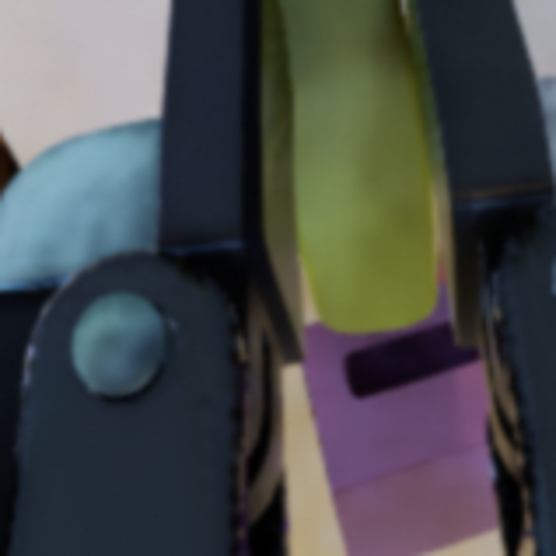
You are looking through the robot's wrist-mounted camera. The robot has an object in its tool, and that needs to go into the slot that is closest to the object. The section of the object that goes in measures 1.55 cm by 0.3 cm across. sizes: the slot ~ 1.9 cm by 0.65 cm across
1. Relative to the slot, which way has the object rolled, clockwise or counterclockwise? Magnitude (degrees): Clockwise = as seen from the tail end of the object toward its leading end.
11° clockwise
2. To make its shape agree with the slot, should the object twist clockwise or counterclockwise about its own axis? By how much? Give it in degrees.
11° counterclockwise
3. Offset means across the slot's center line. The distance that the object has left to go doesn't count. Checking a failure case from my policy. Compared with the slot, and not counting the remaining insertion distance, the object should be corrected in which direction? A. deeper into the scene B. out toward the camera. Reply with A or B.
A
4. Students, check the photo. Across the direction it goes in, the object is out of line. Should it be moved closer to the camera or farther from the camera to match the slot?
Farther
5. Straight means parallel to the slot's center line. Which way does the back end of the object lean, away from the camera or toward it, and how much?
Away from the camera, 3 degrees.
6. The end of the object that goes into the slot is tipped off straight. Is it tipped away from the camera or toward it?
toward
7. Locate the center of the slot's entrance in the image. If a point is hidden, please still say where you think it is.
(415,356)
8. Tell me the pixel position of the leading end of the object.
(379,323)
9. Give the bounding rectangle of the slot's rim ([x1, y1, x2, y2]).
[343, 317, 486, 397]
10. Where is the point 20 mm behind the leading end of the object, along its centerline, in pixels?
(363,213)
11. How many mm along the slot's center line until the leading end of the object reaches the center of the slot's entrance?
16.8 mm
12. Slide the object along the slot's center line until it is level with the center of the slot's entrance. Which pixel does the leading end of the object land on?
(390,392)
